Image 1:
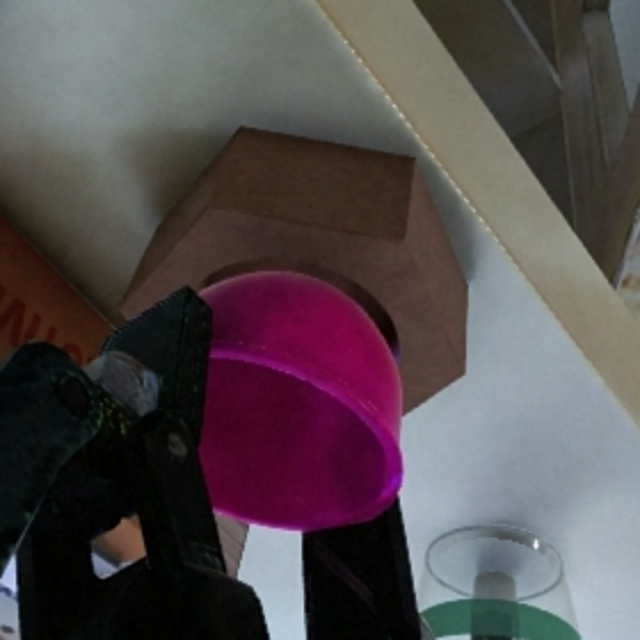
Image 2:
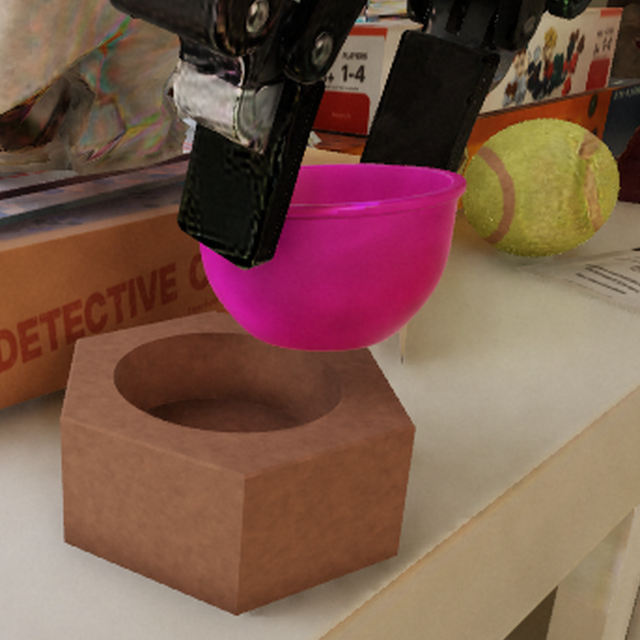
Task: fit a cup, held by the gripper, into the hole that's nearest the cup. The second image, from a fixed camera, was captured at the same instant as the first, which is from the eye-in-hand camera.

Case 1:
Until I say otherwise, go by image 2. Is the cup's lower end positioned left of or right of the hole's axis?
right
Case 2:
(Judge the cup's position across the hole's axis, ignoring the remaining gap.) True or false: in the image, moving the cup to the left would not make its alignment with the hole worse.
True
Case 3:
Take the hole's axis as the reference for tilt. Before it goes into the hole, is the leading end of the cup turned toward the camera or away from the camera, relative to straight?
toward
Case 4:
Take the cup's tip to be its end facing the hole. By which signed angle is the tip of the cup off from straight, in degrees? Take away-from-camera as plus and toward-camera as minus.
-4°
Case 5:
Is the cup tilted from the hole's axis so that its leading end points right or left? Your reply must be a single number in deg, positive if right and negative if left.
4
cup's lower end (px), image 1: (297, 324)
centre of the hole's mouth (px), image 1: (289, 342)
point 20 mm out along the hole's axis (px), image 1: (274, 401)
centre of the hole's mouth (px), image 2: (225, 376)
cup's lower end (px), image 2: (319, 328)
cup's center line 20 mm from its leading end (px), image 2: (320, 245)
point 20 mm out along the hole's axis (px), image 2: (229, 301)
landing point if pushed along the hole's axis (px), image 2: (314, 382)
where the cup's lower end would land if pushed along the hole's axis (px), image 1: (307, 283)
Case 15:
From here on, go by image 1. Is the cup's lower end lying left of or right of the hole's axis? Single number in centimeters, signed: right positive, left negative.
0.08
